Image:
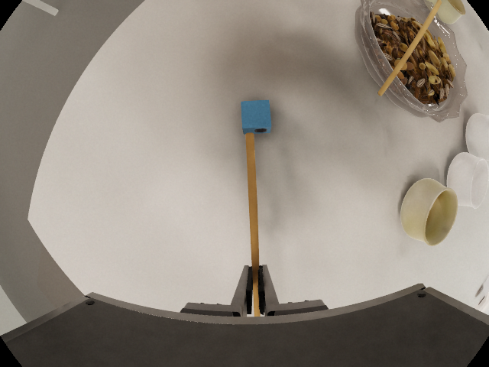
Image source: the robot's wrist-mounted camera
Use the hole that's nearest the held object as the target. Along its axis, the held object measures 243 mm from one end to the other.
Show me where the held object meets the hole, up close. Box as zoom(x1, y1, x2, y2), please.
zoom(190, 110, 290, 210)
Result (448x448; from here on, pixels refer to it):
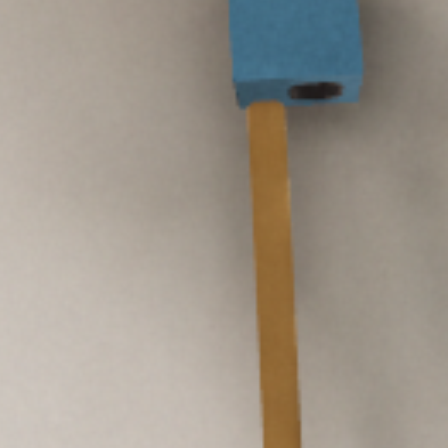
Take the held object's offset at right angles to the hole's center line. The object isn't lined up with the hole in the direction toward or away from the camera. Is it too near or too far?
Too near
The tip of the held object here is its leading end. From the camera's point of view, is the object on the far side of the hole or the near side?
The near side
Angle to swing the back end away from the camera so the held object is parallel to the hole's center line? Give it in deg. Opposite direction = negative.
-3.3
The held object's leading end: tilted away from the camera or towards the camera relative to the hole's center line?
towards
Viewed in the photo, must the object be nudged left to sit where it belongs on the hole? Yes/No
No
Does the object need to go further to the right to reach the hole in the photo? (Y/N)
Y
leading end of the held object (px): [265, 104]
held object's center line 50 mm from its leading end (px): [279, 377]
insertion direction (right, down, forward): [-0.05, -1.00, 0.06]
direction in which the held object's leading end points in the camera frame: [-0.05, -1.00, 0.00]
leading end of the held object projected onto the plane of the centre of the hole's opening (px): [264, 88]
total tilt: 3.3 deg
